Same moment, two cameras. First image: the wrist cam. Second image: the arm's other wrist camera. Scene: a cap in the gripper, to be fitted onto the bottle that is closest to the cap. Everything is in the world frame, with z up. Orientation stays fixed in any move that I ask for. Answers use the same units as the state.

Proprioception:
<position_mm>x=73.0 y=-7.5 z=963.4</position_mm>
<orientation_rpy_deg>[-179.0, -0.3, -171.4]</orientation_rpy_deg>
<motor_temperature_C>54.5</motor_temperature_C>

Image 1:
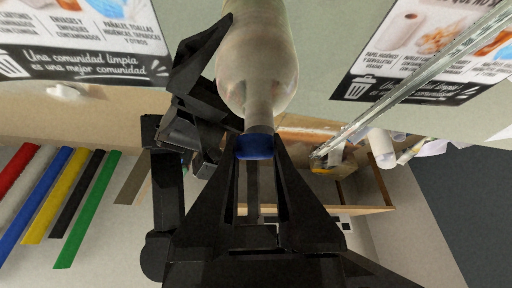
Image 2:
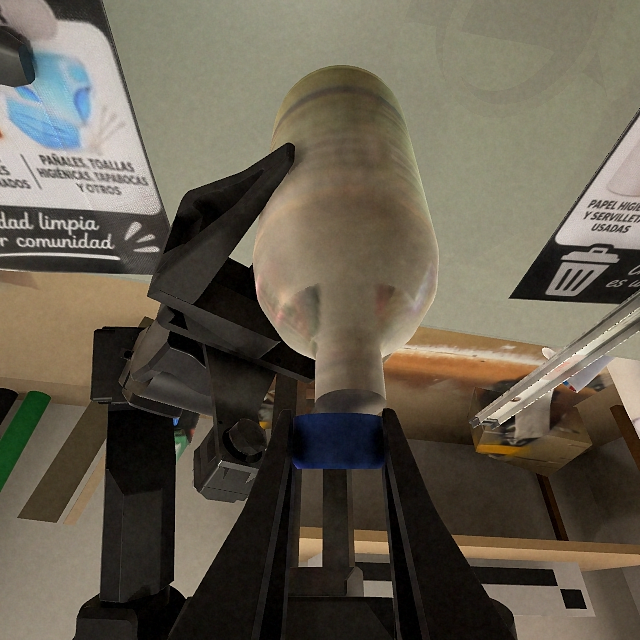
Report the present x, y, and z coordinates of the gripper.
x=73.0 y=-7.5 z=963.4
